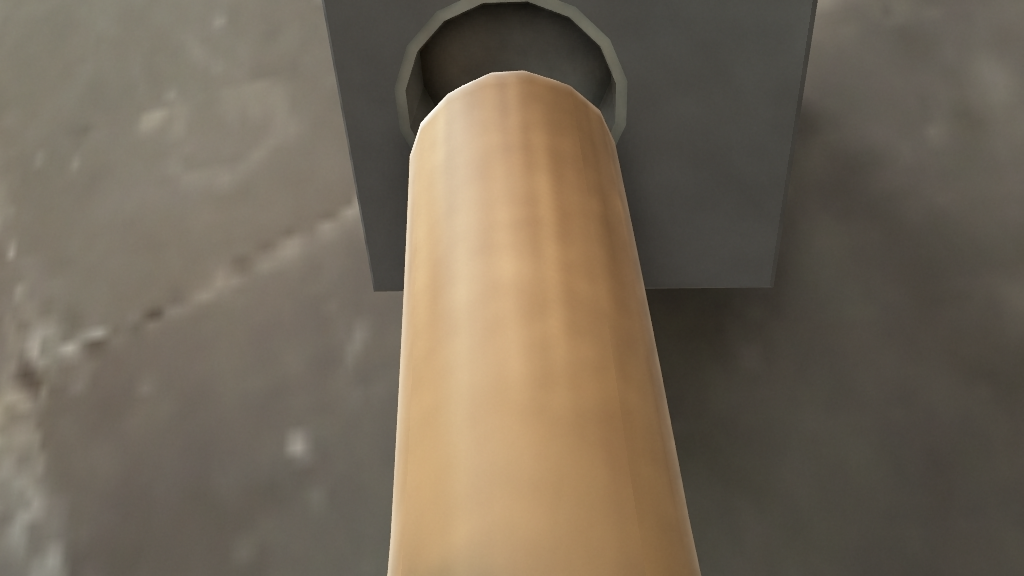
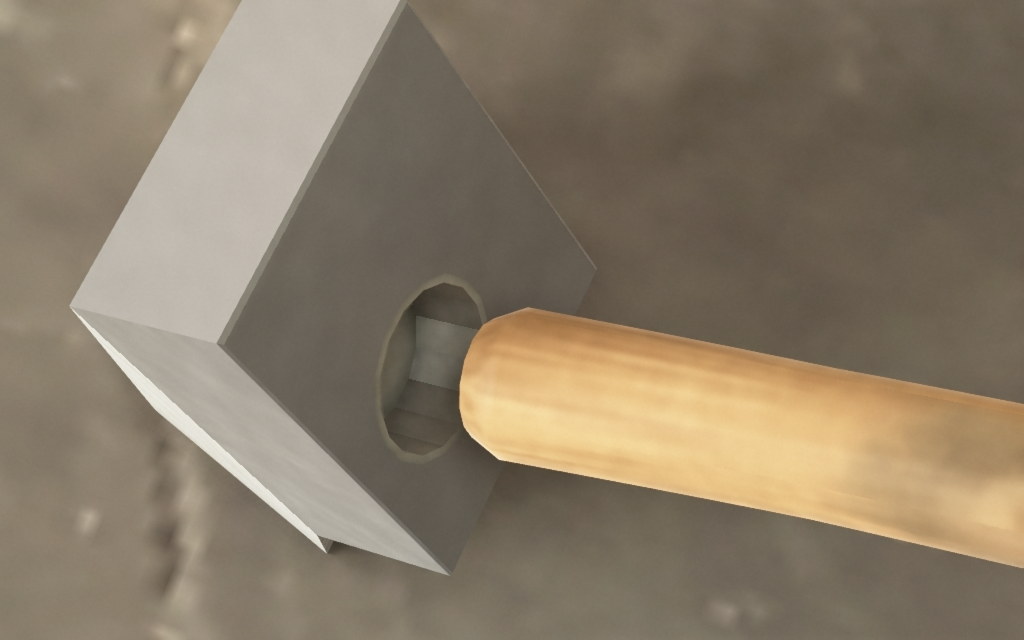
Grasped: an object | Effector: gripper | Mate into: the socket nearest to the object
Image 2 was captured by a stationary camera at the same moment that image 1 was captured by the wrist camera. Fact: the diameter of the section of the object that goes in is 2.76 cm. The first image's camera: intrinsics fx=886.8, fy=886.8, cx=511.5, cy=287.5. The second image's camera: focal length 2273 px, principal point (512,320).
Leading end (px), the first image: (510,140)
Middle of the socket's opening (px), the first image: (510,106)
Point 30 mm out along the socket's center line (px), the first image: (498,209)
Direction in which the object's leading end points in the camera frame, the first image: [-0.07, -0.66, 0.75]
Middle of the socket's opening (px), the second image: (433,369)
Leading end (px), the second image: (486,379)
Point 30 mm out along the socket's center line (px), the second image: (571,403)
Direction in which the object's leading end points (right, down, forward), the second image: [-0.89, -0.13, 0.43]
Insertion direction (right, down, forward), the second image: [-0.82, -0.19, 0.54]
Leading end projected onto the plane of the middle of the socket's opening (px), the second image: (434,366)
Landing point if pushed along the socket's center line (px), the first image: (514,105)
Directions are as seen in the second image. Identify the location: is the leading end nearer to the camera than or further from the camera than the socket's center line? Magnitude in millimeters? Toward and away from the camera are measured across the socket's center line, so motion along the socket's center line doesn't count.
0.1 mm further
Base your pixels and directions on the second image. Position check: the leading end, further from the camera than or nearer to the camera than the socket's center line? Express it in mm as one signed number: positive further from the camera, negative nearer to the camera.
0.1
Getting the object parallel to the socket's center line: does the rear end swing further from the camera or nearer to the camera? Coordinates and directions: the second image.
Nearer
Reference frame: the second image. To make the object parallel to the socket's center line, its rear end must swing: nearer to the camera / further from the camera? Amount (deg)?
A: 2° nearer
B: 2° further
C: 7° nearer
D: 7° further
C
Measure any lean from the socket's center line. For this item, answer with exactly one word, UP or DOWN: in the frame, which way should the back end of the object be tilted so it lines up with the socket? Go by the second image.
DOWN
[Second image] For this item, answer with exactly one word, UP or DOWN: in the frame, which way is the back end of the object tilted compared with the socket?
UP
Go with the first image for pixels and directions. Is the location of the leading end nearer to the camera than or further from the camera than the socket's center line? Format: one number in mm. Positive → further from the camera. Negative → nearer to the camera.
-0.2
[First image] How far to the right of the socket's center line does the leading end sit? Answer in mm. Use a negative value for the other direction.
0.5
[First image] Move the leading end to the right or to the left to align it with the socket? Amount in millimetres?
0.5 mm left
